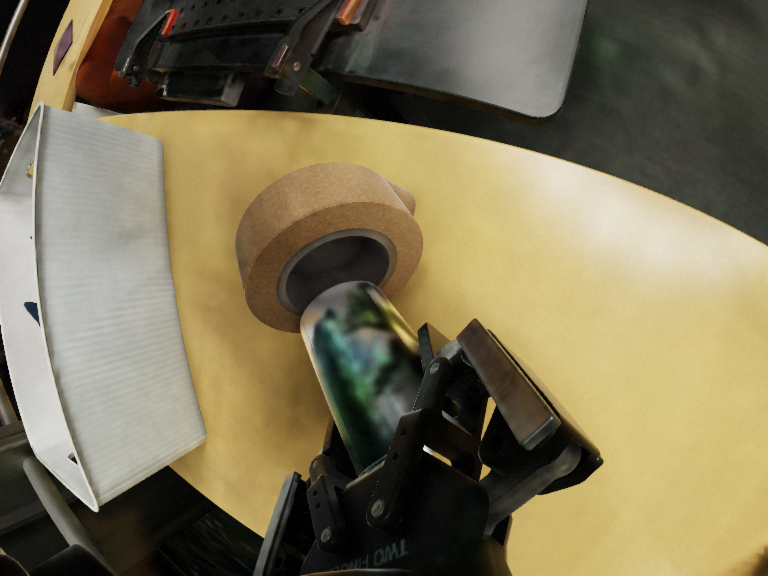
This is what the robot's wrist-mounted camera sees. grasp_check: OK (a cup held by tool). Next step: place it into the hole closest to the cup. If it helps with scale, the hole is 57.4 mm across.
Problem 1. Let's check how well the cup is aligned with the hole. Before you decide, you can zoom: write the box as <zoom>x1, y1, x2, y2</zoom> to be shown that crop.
<zoom>190, 180, 470, 460</zoom>
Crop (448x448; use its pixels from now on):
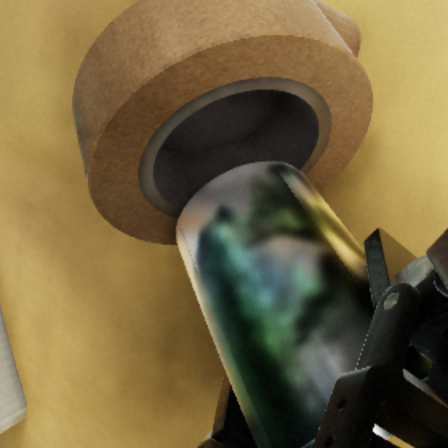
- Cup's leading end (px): [239, 207]
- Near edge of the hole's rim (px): [215, 100]
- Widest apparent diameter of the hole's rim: 176 px
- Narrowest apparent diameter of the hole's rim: 107 px
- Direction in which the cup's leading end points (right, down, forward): [-0.47, -0.70, 0.54]
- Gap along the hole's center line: 1.9 mm
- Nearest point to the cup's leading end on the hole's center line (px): [240, 161]
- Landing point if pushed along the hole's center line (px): [237, 203]
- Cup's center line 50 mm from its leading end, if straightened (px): [294, 328]
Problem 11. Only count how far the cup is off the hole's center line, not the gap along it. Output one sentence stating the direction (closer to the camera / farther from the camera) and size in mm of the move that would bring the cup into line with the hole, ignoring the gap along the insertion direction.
Move it 25.0 mm closer to the camera.
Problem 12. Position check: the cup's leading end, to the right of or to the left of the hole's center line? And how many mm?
Left, 6.6 mm
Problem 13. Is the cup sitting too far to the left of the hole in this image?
Yes
